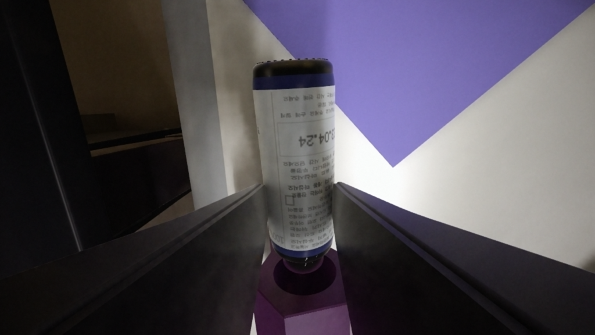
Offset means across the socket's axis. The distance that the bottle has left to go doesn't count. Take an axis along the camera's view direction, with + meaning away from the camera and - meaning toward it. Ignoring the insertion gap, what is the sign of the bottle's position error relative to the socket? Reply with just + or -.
-

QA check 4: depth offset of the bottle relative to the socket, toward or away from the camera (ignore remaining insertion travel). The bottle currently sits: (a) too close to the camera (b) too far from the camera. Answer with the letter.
a

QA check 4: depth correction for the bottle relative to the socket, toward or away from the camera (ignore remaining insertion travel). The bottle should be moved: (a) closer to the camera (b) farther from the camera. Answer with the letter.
b

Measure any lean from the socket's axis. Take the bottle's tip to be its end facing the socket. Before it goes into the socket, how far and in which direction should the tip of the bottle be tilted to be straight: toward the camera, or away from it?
6.1° toward the camera

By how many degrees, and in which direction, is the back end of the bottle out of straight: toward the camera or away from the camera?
6.1°, toward the camera
